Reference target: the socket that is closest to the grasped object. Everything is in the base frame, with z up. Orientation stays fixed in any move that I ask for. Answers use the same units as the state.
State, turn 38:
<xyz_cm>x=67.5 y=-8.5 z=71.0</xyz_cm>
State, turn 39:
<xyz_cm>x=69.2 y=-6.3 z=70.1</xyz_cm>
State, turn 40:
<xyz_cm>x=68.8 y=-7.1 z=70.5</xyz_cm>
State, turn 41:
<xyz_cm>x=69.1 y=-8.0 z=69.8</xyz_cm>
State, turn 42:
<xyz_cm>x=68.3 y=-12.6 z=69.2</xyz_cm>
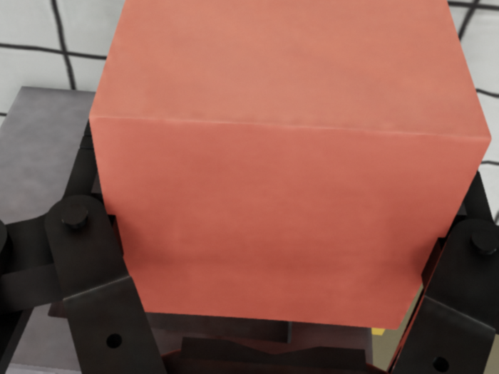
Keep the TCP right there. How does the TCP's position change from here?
x=0.0 y=0.0 z=0.0
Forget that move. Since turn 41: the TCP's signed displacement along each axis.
x=-0.8 y=-4.6 z=-0.6
